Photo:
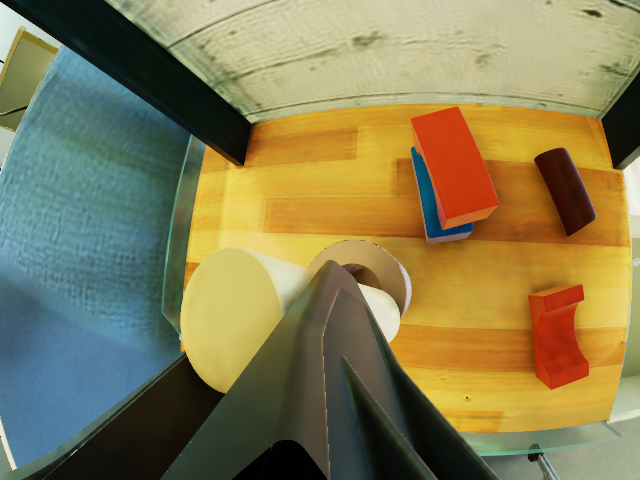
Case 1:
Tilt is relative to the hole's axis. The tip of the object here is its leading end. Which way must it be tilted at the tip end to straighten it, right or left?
left

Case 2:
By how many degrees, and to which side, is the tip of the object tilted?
8° to the right

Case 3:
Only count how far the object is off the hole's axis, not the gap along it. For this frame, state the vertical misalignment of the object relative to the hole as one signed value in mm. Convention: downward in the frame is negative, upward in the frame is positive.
-11.8 mm

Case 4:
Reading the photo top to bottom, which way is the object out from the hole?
Toward the bottom

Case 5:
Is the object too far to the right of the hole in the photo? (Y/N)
Y

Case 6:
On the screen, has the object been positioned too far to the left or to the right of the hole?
It has been positioned too far to the right.

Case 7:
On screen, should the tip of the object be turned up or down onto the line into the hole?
up

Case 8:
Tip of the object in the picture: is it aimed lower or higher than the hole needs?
lower
